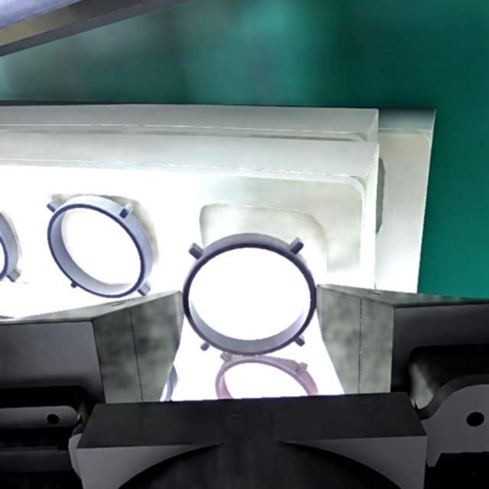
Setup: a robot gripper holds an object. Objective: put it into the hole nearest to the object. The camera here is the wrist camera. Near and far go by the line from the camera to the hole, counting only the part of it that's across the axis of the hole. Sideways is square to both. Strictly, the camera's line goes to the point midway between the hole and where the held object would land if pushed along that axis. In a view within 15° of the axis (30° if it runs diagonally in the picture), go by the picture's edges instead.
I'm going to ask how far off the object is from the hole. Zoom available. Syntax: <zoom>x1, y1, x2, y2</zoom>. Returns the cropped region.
<zoom>140, 120, 360, 340</zoom>
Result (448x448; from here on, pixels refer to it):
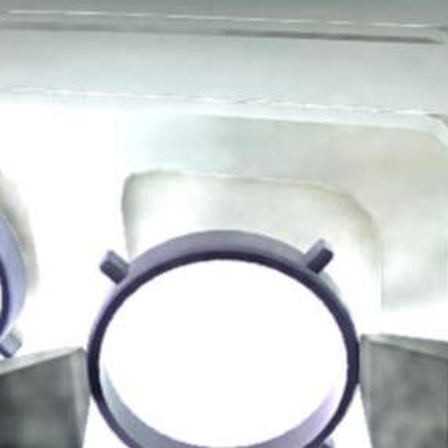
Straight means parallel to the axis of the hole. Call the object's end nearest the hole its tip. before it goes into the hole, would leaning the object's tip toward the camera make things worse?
no
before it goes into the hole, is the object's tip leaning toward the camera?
no
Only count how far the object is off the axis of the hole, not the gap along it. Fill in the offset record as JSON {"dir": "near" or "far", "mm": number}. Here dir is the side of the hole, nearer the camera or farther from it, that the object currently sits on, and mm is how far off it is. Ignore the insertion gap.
{"dir": "far", "mm": 1}
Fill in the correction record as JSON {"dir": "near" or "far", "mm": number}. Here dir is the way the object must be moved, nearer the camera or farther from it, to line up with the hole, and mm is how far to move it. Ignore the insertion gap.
{"dir": "near", "mm": 1}
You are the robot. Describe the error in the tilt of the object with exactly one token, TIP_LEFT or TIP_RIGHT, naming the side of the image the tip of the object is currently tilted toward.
TIP_LEFT
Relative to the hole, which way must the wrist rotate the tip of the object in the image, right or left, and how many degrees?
Right, 14 degrees
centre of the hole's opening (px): (243, 303)
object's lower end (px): (222, 349)
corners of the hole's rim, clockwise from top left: (99, 162), (384, 185), (380, 434), (130, 397)
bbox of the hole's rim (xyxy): [99, 162, 384, 434]
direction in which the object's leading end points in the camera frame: [0.01, -0.43, 0.90]
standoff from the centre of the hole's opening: 13 mm
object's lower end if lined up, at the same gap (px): (222, 344)
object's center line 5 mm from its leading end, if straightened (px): (214, 365)
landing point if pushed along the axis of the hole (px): (244, 307)
